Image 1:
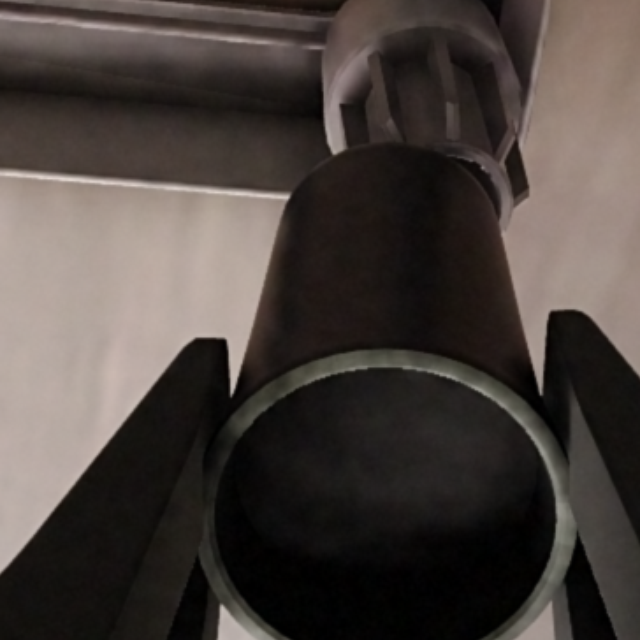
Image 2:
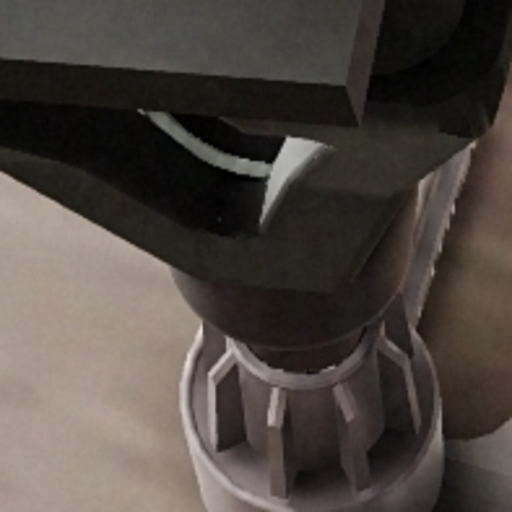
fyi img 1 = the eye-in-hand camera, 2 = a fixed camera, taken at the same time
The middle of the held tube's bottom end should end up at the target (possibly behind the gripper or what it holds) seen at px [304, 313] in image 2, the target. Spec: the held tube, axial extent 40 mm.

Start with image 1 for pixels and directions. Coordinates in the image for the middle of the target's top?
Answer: [443, 207]

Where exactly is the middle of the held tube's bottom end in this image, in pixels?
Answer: [389, 238]

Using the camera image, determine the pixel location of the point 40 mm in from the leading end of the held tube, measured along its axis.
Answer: [385, 523]

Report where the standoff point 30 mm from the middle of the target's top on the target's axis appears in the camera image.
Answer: [486, 390]

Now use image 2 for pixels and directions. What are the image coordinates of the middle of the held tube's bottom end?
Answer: [288, 245]

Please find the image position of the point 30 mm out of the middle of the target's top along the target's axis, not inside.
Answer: [295, 184]

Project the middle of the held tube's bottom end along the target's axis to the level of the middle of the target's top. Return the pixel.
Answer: [288, 251]

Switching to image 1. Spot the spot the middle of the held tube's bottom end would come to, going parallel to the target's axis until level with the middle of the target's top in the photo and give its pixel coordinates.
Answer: [388, 231]

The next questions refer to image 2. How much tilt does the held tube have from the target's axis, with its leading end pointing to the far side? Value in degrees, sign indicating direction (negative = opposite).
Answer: -4

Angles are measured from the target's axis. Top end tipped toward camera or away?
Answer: away

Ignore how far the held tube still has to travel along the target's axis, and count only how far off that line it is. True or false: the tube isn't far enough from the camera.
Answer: False

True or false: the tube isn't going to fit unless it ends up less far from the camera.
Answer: True

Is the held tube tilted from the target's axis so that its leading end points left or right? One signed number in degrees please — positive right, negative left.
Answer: -1

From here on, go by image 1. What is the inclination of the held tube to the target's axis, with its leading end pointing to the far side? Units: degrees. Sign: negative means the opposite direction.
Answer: 1

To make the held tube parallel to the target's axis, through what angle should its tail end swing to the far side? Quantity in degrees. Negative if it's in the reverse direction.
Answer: 1
